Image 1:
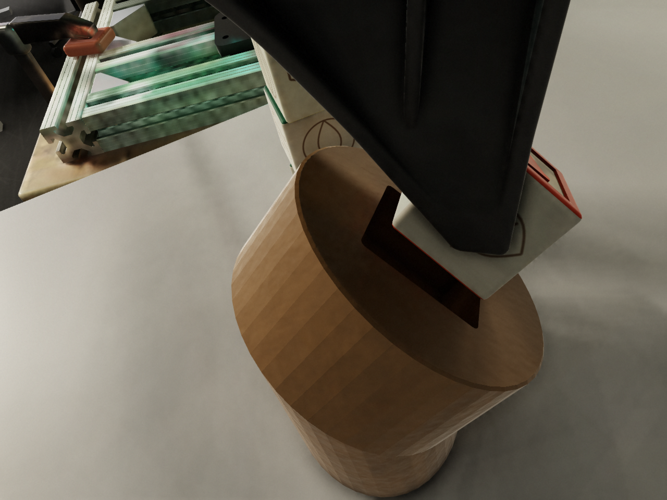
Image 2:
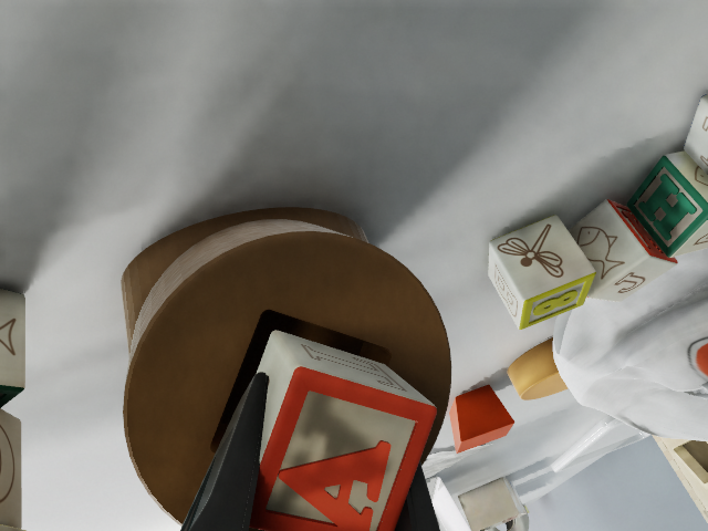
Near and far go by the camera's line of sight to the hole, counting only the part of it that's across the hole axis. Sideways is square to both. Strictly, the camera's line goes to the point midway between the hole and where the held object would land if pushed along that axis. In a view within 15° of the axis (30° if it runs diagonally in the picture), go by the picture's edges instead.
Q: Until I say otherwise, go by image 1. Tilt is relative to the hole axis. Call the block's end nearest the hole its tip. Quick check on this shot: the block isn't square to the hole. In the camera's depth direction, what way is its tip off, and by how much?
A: Toward the camera, 5°
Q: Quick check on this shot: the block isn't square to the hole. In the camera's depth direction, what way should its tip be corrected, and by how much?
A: Away from the camera, 5°
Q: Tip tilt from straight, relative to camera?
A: 5° toward the camera.
